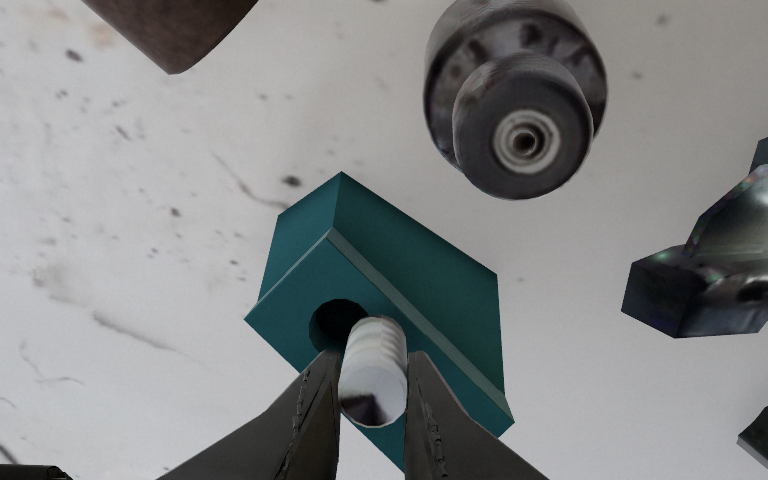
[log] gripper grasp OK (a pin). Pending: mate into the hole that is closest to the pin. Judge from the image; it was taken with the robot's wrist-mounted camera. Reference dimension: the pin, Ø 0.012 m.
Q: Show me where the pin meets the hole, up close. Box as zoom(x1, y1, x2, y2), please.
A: zoom(230, 260, 450, 480)
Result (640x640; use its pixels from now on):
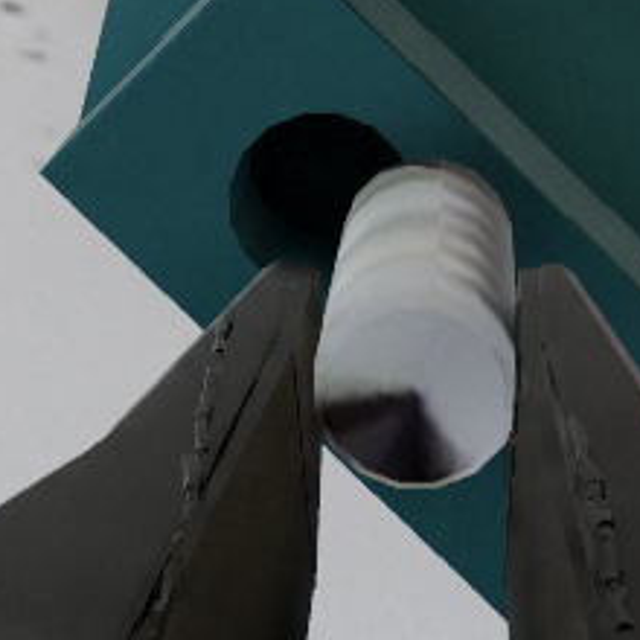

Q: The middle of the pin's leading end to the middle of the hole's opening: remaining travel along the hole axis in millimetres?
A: Hard to tell from nearly end-on: roughly 0 to 19 mm. A look from the side would help.
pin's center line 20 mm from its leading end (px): (421, 310)

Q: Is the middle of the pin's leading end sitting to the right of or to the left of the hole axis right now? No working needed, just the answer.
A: right

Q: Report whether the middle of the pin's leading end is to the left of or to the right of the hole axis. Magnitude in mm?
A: 8 mm right
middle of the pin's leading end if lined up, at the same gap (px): (315, 225)

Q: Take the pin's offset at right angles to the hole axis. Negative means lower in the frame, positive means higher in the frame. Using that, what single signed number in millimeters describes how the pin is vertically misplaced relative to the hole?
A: -1 mm

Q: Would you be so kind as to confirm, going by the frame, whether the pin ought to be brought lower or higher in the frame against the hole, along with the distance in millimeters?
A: Higher, 1 mm

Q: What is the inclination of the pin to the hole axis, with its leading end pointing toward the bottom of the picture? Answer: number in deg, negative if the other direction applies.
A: 1.0
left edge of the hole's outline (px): (227, 203)
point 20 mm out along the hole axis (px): (300, 278)
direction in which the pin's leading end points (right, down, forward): [0.01, -0.12, 0.99]
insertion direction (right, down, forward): [0.02, -0.14, 0.99]
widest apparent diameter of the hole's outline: 188 px
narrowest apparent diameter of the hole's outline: 178 px
